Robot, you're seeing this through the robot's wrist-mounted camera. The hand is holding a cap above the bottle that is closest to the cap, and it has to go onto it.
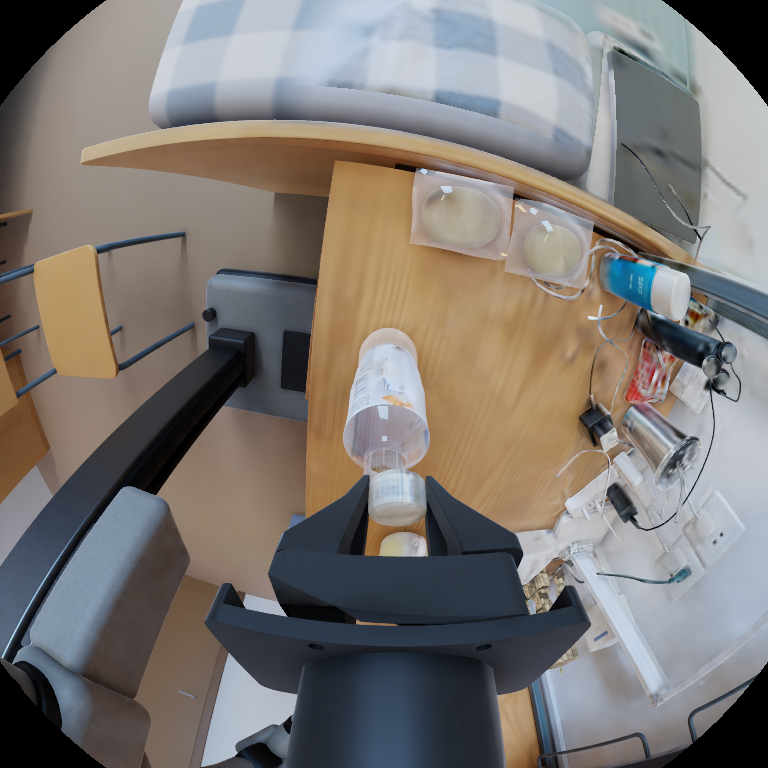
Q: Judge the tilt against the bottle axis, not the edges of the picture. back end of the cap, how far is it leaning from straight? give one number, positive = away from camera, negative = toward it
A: +12°
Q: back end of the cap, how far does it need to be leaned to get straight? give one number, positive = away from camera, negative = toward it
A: -12°
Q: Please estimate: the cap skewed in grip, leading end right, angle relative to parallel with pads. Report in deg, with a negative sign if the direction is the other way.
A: -2
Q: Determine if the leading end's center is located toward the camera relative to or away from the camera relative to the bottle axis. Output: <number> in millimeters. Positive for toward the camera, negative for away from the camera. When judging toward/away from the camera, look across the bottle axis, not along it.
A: 13
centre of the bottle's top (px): (383,479)
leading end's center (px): (396,483)
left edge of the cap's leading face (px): (370,483)
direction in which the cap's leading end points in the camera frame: [0.00, -0.63, 0.77]
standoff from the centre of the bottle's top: 16 mm
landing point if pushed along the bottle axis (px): (396,462)
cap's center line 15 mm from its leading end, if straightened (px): (397,504)
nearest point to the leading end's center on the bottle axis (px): (382,499)
